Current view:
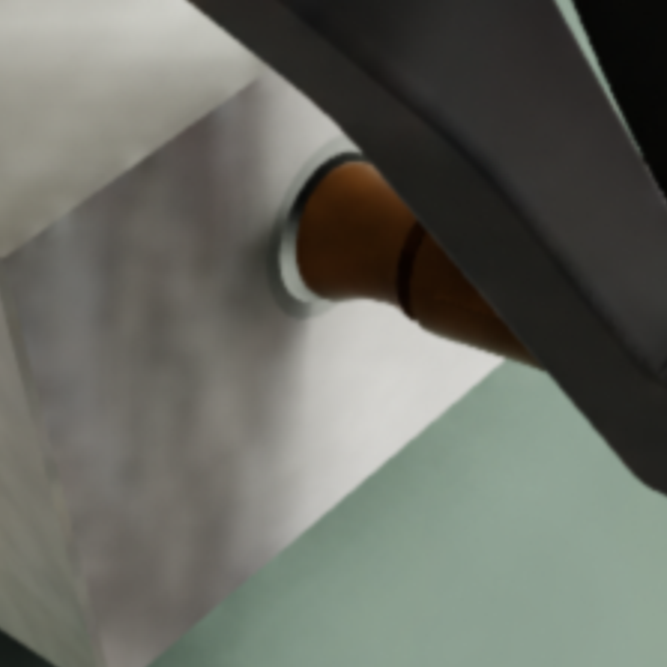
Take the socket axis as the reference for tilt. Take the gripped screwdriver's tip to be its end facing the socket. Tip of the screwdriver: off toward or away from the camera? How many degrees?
Away, 3°
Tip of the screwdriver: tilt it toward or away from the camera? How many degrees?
Toward, 3°
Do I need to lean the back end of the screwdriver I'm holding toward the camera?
No.
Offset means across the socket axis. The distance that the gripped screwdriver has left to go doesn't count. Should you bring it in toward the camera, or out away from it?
Out away from it
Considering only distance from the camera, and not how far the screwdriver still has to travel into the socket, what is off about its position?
It is too close to the camera
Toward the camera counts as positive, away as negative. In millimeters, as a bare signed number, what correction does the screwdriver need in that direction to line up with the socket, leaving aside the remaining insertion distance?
-5.2
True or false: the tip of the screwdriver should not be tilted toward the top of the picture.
False
